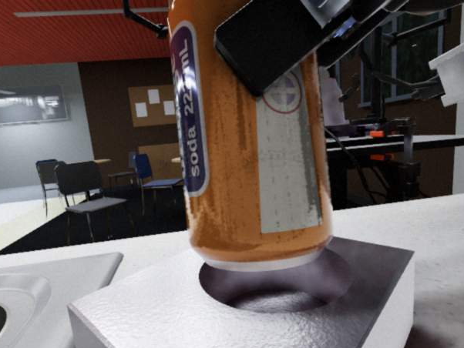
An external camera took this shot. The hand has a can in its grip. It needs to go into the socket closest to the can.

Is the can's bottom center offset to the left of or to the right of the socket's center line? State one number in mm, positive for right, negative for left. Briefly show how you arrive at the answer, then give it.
Bottom at (261, 254), socket at (272, 266)
Gap along the axis ≈ 6.8 mm
Pushed straight in, it lands at (262, 269)
Its miss has a component of 9.6 px left
Scale that way ≈ 2.45 px/mm
Offset = 9.6 / 2.45 = 3.9 mm
Answer: -3.9
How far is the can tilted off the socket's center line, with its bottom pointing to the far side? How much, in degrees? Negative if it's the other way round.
-10
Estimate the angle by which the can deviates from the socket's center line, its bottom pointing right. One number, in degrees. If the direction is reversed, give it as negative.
2
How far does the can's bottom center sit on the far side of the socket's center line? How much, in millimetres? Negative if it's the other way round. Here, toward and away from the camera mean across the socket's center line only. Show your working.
Bottom at (261, 254), socket at (272, 266)
Gap along the axis ≈ 6.8 mm
Pushed straight in, it lands at (262, 269)
Its miss has a component of 2.5 px to the near side
Scale that way ≈ 1.16 px/mm
Offset = 2.5 / 1.16 = 2.2 mm
Answer: -2.2
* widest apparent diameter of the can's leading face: 119 px
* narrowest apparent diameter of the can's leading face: 31 px
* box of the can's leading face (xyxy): [203, 241, 322, 273]
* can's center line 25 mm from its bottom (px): (255, 193)
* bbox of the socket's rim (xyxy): [198, 239, 352, 313]
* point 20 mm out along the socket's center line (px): (269, 220)
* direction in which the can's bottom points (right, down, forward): [0.10, 0.99, 0.00]
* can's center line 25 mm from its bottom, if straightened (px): (257, 194)
